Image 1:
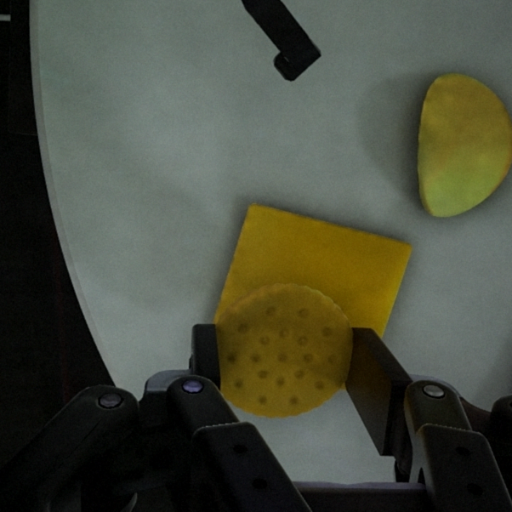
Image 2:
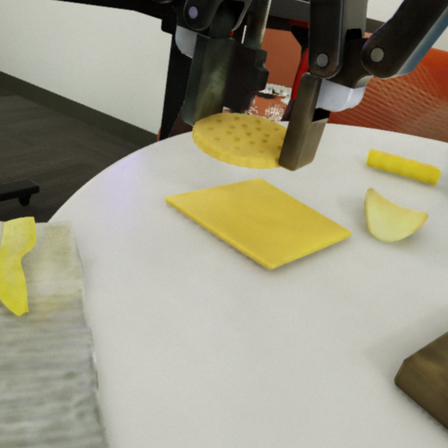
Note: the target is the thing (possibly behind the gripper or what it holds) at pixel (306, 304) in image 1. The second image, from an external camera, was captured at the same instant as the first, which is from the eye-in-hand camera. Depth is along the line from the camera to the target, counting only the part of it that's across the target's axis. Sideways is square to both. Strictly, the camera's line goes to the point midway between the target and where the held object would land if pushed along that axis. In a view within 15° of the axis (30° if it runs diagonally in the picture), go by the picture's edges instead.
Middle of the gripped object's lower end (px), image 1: (279, 349)
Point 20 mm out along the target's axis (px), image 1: (317, 323)
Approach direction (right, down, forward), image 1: [-0.01, -0.22, 0.98]
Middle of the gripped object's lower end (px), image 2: (246, 142)
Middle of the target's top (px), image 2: (262, 214)
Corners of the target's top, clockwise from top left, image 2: (164, 195), (257, 177), (354, 232), (268, 269)
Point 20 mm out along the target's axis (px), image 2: (272, 175)
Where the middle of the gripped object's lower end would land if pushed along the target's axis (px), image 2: (232, 205)
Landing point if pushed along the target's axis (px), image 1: (269, 315)
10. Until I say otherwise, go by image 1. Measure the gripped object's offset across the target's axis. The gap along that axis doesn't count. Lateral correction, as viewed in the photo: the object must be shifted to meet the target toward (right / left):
Right
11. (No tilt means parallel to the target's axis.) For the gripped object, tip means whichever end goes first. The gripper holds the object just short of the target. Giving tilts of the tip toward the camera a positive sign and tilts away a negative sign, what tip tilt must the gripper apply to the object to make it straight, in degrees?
-7°
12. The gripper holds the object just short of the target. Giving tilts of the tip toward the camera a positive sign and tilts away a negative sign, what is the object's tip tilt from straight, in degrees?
+7°
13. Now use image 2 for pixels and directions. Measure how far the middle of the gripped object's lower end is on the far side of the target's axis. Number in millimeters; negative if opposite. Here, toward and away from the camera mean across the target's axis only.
2
